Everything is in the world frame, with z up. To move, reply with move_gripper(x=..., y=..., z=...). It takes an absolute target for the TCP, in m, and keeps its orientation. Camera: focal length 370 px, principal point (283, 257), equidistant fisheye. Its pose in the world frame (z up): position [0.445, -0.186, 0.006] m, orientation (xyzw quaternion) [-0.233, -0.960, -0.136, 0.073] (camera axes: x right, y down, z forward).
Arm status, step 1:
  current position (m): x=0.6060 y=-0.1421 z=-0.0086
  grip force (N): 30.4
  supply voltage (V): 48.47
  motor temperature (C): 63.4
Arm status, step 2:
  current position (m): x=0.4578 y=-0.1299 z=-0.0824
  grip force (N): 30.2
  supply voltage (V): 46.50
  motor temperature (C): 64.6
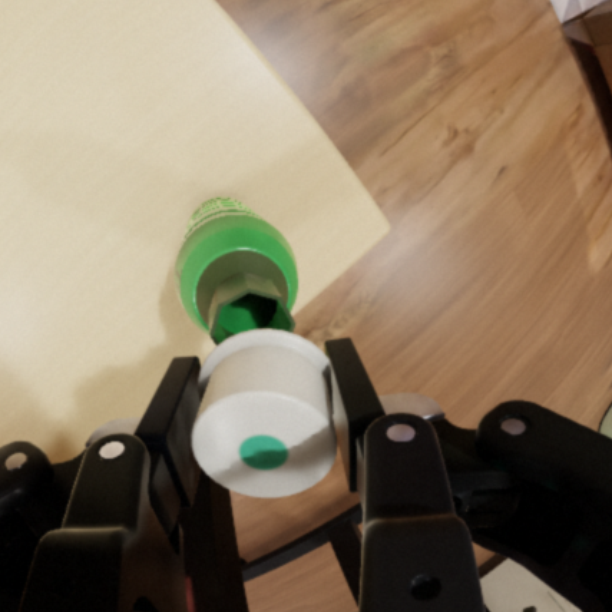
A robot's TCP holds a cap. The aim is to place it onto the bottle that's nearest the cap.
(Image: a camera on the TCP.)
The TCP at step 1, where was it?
x=0.6060 y=-0.1421 z=-0.0086
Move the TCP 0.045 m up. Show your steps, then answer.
Now at x=0.4578 y=-0.1299 z=-0.0824
Move by x=0.0000 y=0.0000 z=0.0450
x: 0.4578 + 0.0000 = 0.4578
y: -0.1299 + 0.0000 = -0.1299
z: -0.0824 + 0.0450 = -0.0374
Final answer: move_gripper(x=0.4578, y=-0.1299, z=-0.0374)
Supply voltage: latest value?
46.50 V
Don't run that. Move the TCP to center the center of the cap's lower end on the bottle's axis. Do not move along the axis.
move_gripper(x=0.4562, y=-0.1317, z=-0.0824)
